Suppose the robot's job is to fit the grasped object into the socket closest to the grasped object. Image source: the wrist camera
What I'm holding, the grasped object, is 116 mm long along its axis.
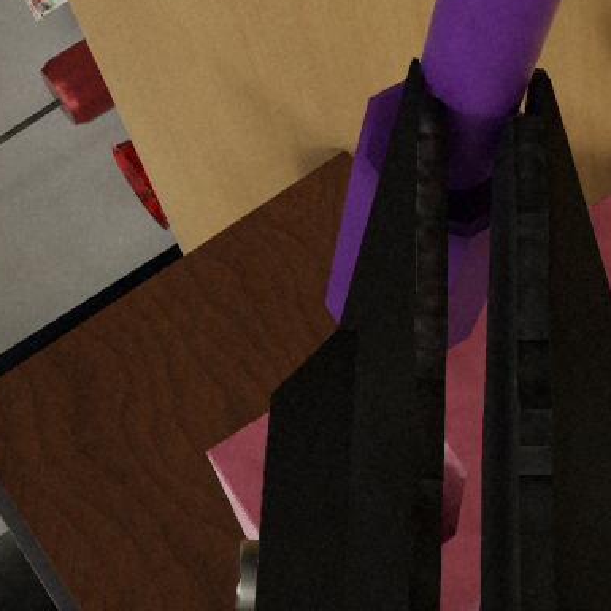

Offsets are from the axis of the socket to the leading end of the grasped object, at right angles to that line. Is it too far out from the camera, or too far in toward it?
Too far out from the camera, 13.3 mm.

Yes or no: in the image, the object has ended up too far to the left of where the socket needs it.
No

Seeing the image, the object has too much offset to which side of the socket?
The right

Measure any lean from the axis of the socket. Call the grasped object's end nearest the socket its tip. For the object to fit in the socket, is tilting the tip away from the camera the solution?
No

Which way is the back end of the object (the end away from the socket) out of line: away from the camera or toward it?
Toward it

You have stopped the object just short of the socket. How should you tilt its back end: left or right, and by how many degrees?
Left, 9°
